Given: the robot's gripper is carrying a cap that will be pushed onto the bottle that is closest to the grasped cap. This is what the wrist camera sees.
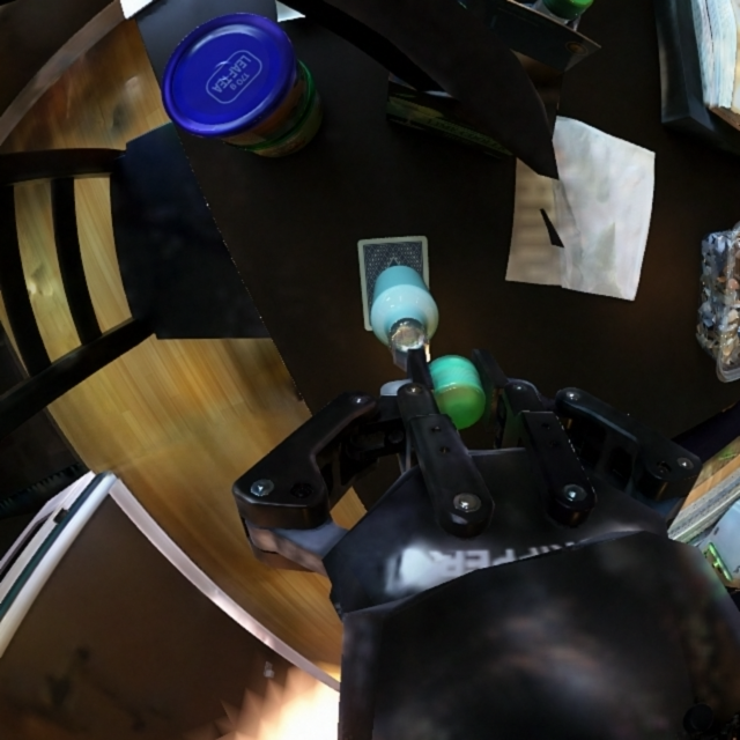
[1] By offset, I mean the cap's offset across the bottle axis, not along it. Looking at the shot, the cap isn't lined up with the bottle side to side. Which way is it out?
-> Right
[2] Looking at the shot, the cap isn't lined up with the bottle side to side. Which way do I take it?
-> Left
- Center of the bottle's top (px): (411, 354)
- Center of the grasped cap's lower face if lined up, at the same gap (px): (416, 387)
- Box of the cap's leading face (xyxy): [420, 354, 477, 403]
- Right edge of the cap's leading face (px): (477, 373)
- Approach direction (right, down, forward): [0.04, -0.41, 0.91]
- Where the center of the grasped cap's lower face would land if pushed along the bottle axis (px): (438, 348)
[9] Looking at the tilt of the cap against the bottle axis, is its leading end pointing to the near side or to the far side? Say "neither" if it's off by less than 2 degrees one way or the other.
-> Near side
